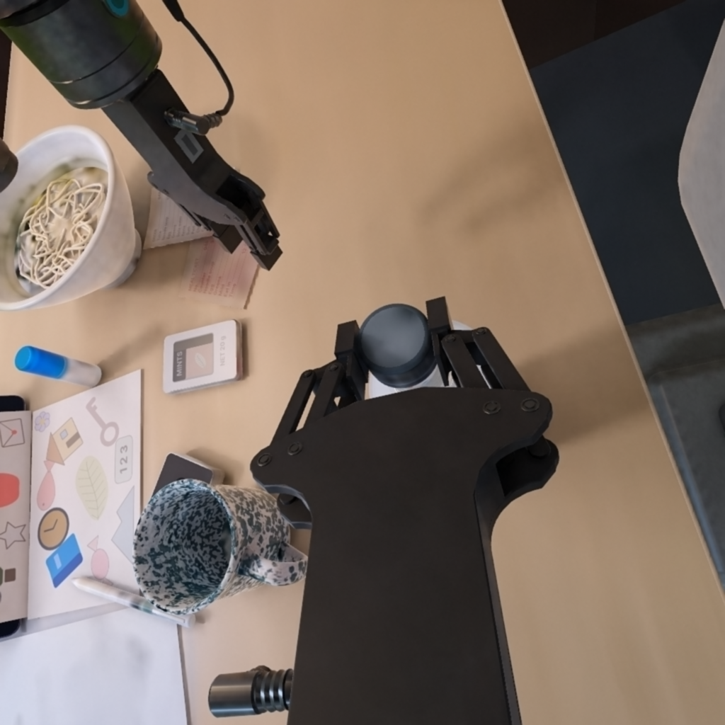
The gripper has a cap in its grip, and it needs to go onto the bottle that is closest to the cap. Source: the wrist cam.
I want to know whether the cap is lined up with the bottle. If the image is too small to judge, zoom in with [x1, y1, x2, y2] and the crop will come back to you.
[350, 310, 460, 420]
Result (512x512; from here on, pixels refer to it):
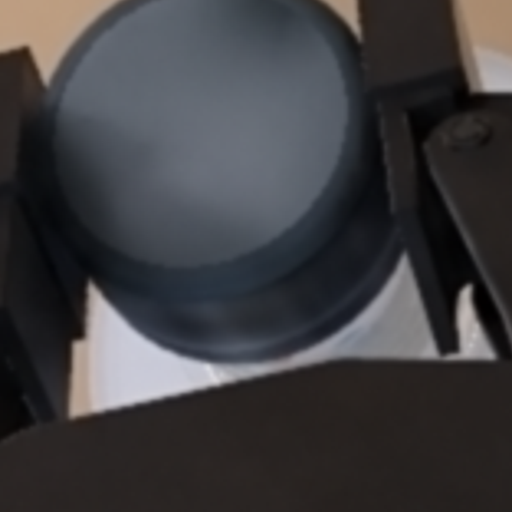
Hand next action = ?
Tilt the cap's rear end 3 degrees left and 6 degrees down in the image, pivoting on its leading end. Shift the cap 0.001 m right and 0.002 m down in the image. Then push it straight on.
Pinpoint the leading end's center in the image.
(248, 203)
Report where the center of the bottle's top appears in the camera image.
(282, 244)
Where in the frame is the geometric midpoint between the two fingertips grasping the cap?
(214, 91)
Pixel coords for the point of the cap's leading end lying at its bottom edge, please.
(247, 366)
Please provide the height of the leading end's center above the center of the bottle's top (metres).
0.007
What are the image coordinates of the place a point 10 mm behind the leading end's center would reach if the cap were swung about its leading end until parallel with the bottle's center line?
(215, 171)
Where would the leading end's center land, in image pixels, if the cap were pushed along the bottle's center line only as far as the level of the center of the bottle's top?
(269, 223)
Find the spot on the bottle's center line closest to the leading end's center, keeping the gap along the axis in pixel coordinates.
(262, 224)
